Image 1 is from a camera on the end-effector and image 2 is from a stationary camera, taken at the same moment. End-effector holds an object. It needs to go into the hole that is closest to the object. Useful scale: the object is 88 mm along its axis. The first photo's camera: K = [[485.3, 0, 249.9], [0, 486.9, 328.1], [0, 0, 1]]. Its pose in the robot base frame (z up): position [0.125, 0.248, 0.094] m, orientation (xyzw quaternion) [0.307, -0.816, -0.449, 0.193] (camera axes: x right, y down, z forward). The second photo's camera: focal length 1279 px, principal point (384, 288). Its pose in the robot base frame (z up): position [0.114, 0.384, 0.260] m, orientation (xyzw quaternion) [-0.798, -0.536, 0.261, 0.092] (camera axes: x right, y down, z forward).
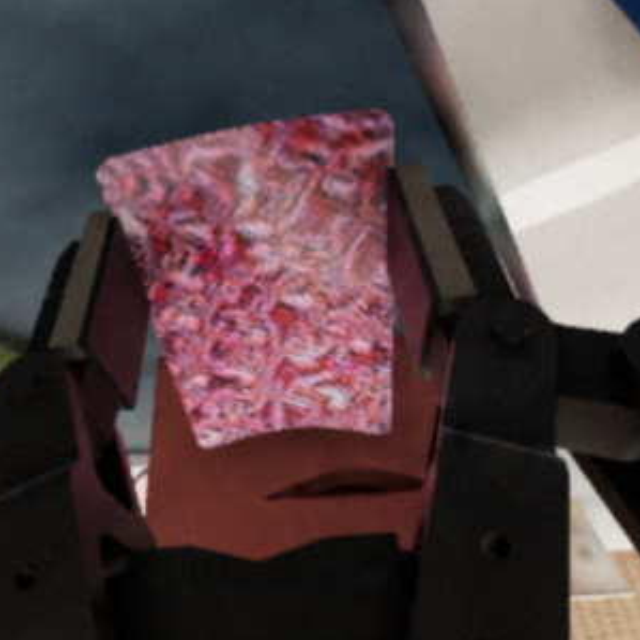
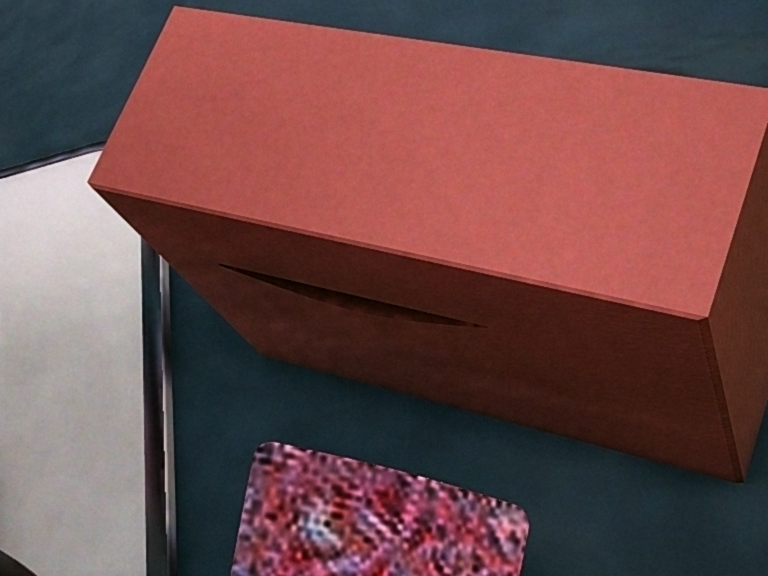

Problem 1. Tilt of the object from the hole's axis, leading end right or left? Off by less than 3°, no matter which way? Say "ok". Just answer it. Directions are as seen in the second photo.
left
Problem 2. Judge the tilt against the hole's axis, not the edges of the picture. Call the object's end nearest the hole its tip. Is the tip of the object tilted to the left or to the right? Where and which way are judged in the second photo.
The tip is tilted to the left.
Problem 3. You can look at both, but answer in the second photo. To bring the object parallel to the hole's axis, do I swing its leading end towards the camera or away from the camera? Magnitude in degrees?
away, 17.8°
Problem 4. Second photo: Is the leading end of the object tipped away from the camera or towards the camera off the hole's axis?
towards
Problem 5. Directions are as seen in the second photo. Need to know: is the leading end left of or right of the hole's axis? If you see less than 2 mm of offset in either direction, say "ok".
right
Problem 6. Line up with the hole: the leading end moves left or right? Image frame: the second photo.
left
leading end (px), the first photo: (293, 435)
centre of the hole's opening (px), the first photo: (351, 481)
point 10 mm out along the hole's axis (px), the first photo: (352, 473)
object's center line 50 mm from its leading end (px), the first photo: (268, 297)
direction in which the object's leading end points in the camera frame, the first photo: [0.17, 0.77, 0.61]
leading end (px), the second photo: (394, 471)
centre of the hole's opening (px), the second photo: (352, 302)
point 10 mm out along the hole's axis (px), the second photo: (333, 349)
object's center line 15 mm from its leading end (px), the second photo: (378, 551)
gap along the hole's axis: 27.2 mm
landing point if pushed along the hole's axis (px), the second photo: (444, 338)
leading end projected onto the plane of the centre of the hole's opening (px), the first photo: (298, 460)
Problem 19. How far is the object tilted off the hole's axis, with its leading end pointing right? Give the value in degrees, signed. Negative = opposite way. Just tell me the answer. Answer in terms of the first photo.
+2.6
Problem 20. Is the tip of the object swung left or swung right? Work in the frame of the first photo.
It's swung right.
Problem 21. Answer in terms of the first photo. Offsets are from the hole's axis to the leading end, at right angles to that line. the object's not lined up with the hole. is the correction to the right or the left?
to the right
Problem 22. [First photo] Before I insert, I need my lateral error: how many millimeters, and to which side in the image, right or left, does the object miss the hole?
17.2 mm, left
